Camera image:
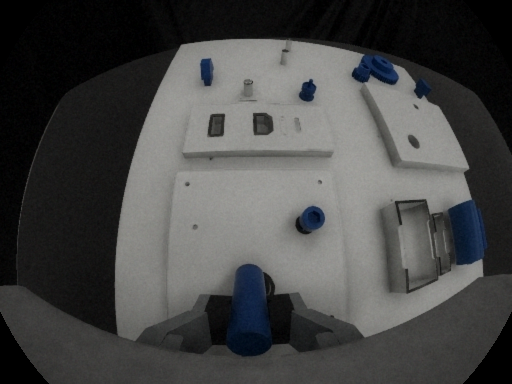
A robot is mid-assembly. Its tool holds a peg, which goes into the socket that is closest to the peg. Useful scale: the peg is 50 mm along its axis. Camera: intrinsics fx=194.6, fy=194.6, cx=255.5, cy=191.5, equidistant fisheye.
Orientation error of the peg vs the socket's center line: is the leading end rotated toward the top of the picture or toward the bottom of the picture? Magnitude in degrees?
28.5° up
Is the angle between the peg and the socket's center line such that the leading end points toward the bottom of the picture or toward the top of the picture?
Up
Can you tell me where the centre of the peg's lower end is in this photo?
(249, 275)
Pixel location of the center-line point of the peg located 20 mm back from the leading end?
(249, 297)
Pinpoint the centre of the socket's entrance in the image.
(256, 288)
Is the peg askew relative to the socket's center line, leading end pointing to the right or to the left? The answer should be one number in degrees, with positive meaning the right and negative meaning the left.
-0.4
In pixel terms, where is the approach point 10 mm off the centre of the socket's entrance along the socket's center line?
(256, 291)
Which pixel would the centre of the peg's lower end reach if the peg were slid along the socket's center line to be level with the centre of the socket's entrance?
(249, 275)
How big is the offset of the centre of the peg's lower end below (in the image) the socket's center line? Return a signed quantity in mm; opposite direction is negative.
-8.2
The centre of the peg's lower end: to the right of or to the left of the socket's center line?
Left
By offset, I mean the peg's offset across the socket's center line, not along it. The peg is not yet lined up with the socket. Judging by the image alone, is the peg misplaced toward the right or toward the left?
Toward the left
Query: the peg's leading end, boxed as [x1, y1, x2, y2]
[234, 263, 263, 287]
